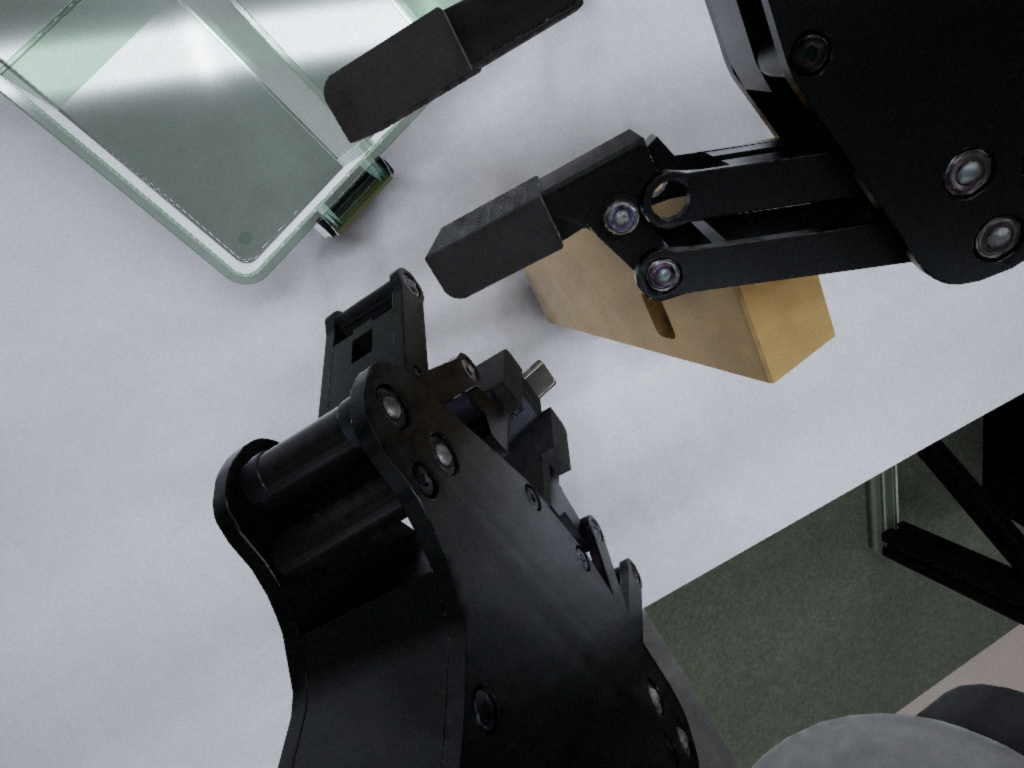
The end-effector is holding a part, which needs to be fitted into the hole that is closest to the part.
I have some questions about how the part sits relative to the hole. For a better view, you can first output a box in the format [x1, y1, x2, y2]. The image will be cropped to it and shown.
[500, 200, 740, 440]
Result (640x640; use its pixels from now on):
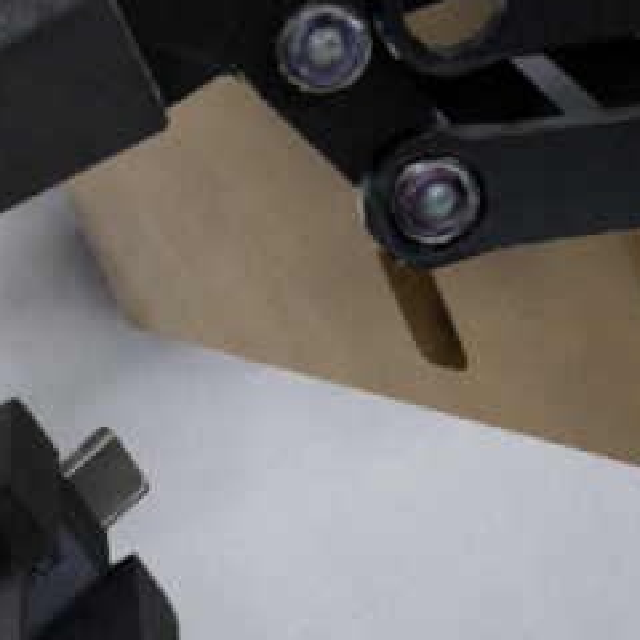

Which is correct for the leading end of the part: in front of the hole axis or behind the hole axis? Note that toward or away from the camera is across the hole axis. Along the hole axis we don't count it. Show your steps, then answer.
Leading end at [127, 456], hole at [422, 308]
Gap along the axis ≈ 35.1 mm
Pushed straight in, it lands at [405, 263]
Its miss has a component of 11.7 px toward the viewer
Scale that way ≈ 4.75 px/mm
Offset = 11.7 / 4.75 = 2.5 mm
Answer: In front

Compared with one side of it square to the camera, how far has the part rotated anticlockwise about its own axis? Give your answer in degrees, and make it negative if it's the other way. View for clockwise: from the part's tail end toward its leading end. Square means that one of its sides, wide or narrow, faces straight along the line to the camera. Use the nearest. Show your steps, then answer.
Across its leading end, its midline runs from [104, 424] to [148, 488]
Square to the camera, that would run from [97, 425] to [156, 488]
So it's rolled about 28° clockwise
Answer: -28

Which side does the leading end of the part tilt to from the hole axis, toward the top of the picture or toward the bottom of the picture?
Up

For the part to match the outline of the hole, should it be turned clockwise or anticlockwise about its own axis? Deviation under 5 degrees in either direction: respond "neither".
neither
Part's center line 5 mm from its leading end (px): [89, 491]
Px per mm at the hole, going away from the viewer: 4.7
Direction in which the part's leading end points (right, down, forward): [0.72, -0.66, 0.21]
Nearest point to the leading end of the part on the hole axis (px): [149, 500]
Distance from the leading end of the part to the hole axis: 5.2 mm
